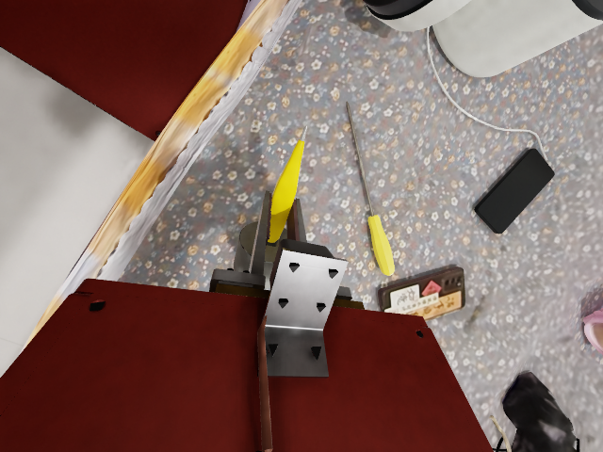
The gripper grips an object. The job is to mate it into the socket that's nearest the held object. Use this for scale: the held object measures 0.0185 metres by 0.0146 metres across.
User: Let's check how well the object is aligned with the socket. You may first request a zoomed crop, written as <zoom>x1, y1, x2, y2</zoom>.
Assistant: <zoom>210, 160, 310, 260</zoom>
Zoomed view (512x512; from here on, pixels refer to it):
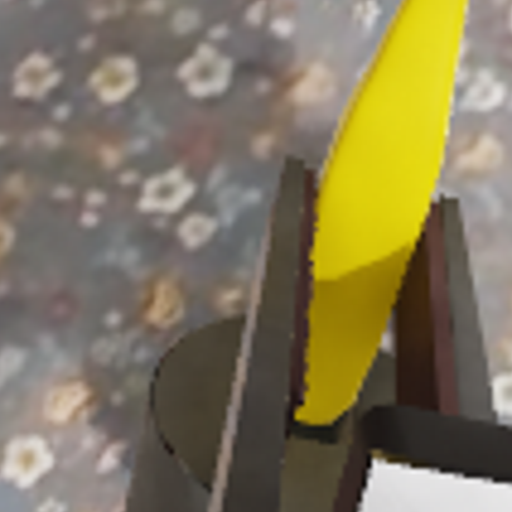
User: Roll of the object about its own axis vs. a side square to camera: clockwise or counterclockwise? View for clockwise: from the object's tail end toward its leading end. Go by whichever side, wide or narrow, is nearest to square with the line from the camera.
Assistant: Counterclockwise
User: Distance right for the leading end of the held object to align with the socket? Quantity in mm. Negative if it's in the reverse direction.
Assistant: +0.2
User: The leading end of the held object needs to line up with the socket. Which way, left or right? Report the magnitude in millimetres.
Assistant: Right, 0.2 mm
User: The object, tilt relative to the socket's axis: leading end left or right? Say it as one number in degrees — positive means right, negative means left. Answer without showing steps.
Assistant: 0
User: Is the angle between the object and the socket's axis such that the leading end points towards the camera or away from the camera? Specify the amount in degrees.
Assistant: 0 degrees
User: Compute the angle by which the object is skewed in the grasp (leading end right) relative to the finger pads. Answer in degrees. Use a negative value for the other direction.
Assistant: 0
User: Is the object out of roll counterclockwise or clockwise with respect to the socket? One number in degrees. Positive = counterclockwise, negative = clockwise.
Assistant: -2
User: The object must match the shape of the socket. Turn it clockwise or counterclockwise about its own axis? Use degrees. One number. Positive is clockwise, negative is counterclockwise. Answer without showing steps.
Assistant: -2
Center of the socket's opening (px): (303, 409)
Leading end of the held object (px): (304, 404)
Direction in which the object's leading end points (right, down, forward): [-0.32, 0.75, 0.58]
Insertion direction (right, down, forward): [-0.33, 0.74, 0.59]
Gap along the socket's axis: 1.3 mm
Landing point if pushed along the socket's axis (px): (302, 408)
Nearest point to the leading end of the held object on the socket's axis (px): (305, 405)
